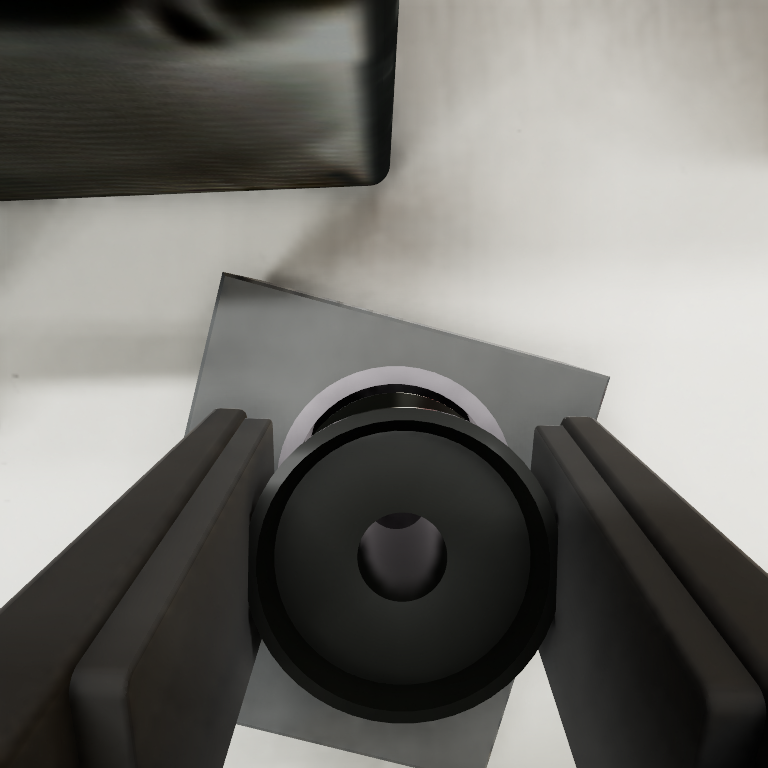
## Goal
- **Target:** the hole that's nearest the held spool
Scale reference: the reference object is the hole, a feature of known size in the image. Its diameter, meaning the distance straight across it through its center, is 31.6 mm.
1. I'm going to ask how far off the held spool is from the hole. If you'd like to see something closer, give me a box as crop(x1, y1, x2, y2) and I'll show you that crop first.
crop(270, 310, 670, 710)
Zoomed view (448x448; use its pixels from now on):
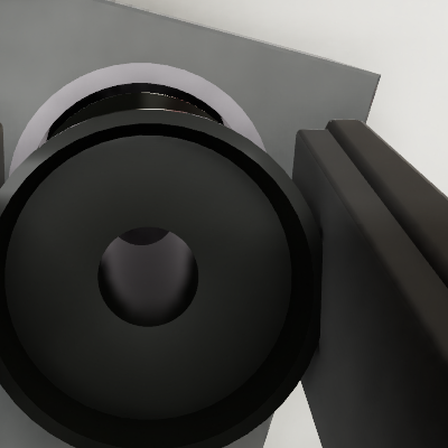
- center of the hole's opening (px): [140, 194]
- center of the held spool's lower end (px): [141, 206]
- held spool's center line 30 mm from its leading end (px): [147, 273]
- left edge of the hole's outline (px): [27, 202]
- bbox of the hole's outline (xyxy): [27, 82, 252, 301]
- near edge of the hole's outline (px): [131, 83]
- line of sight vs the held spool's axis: 12 degrees
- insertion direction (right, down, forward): [0.00, -0.12, 0.99]
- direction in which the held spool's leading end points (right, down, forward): [0.00, -0.03, 1.00]
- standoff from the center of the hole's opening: 3 mm
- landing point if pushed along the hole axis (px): [140, 199]
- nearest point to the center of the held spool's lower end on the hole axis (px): [140, 200]

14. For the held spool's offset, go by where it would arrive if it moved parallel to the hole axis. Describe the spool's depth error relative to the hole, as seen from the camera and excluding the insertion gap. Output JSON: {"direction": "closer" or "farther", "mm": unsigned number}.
{"direction": "farther", "mm": 1}

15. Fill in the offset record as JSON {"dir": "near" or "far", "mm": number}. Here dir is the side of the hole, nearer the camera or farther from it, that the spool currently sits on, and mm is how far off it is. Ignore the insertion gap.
{"dir": "far", "mm": 1}

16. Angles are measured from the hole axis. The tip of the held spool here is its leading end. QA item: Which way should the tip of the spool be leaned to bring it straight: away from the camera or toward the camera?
The tip should be leaned 5° toward the camera.

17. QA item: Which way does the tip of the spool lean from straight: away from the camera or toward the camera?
The tip leans 5° away from the camera.
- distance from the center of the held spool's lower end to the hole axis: 1 mm
